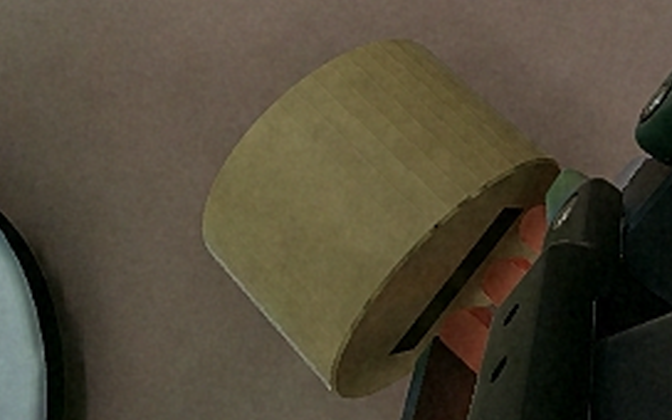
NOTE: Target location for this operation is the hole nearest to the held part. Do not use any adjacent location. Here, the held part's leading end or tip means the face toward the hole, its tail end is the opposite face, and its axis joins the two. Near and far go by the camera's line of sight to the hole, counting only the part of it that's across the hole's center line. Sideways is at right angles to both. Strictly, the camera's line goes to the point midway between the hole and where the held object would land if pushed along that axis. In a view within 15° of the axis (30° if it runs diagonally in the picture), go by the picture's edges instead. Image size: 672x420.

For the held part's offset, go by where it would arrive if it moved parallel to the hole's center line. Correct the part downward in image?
Yes

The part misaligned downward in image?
No
